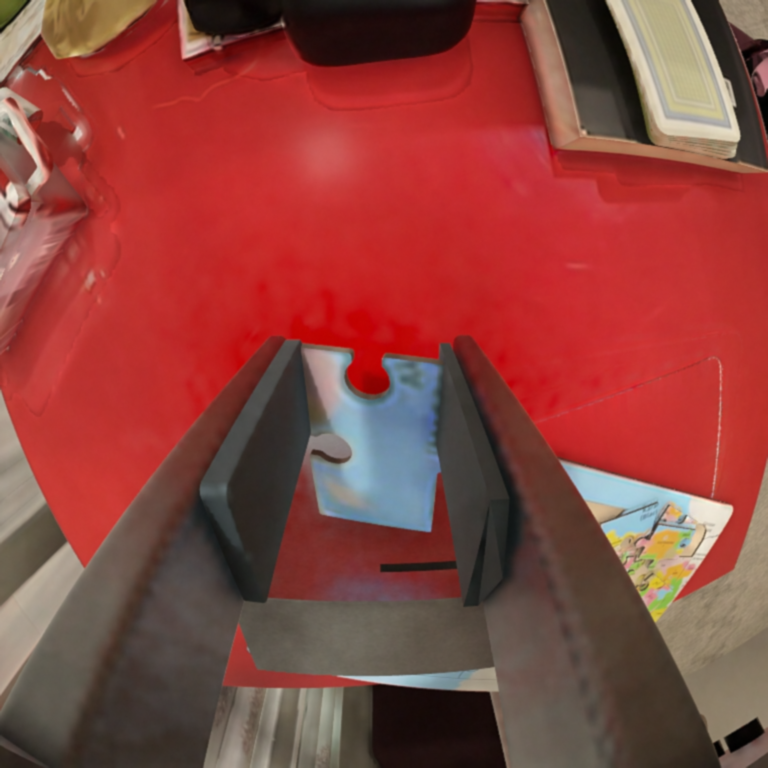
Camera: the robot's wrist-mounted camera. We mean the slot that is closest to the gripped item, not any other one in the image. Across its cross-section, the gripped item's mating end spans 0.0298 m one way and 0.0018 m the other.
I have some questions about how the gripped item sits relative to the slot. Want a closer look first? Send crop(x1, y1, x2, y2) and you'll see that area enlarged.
crop(140, 240, 560, 660)
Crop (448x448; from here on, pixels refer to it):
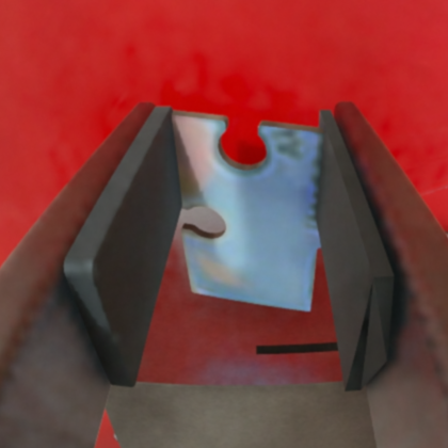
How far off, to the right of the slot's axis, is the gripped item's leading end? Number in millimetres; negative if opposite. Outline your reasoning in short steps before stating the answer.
Leading end at [249, 301], slot at [317, 347]
Gap along the axis ≈ 13.2 mm
Pushed straight in, it lands at [250, 340]
Its miss has a component of 67.8 px to the left
Scale that way ≈ 3.88 px/mm
Offset = 67.8 / 3.88 = 17.5 mm
Answer: -17.5
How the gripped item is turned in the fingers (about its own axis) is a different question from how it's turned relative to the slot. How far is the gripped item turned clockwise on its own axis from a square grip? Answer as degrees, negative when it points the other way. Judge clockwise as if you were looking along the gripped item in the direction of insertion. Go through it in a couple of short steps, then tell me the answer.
Across its leading end, its midline runs from [192, 289] to [307, 311]
Square in the fingers, that would run from [190, 299] to [308, 301]
So it's rolled about 13° clockwise
Answer: 13
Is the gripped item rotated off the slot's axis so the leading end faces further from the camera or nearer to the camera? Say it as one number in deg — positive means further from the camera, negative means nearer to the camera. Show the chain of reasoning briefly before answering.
If it were straight, the gripped item would be seen about 53° from end-on
It's seen about 36° from end-on
Its back end leans 53 - 36 = 17° nearer to the camera, so its leading end points further from the camera
Answer: 17
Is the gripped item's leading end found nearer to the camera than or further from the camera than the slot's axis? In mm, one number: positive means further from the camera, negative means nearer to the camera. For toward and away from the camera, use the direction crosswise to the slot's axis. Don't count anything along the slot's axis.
2.3
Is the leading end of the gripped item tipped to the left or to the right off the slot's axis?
left
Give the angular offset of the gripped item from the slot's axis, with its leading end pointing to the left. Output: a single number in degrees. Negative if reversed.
2
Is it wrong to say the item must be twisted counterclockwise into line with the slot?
No
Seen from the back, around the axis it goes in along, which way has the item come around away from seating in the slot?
Clockwise
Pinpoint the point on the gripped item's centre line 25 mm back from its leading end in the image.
[248, 228]
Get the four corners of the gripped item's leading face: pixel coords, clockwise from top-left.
[194, 287], [308, 309], [307, 314], [191, 292]
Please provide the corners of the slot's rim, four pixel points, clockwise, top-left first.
[256, 345], [375, 338], [378, 347], [256, 354]
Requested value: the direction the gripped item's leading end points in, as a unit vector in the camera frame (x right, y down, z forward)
[-0.01, 0.83, 0.55]
